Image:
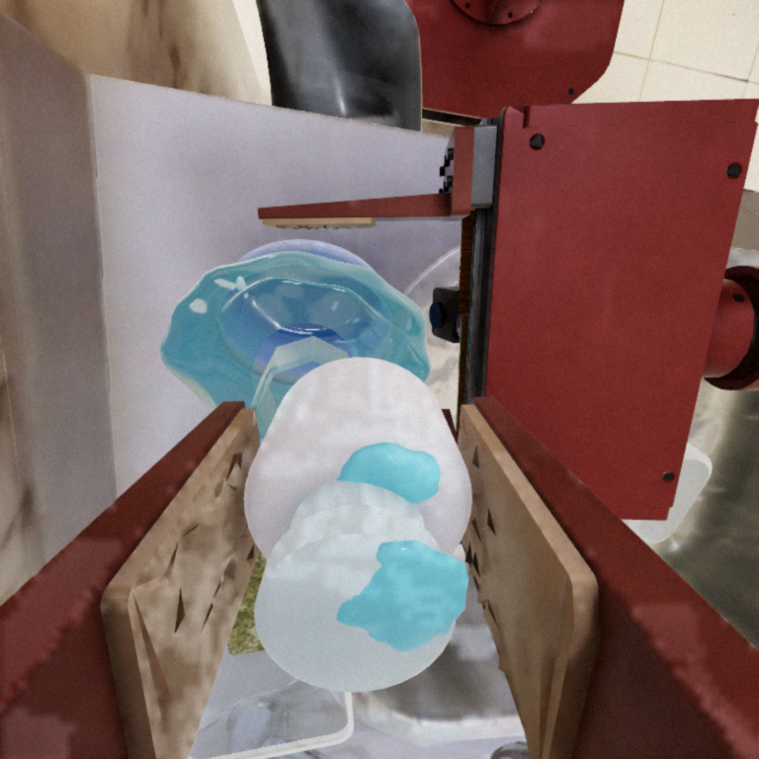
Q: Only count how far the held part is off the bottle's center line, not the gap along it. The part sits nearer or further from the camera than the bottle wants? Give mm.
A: Nearer, 1.1 mm.
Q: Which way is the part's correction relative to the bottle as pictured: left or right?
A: Left
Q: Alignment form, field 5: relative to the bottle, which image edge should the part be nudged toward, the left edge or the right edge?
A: Left edge
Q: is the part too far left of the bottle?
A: no
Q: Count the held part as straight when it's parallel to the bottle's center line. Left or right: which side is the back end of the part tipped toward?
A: Left
